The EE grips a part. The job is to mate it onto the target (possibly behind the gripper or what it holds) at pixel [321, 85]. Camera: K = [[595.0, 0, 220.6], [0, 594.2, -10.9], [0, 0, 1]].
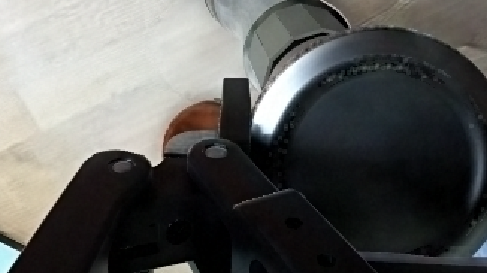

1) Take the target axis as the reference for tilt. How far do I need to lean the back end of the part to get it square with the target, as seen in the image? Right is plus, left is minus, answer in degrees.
6°
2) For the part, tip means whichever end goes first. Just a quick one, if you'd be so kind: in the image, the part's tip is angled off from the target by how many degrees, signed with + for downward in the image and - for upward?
+12°
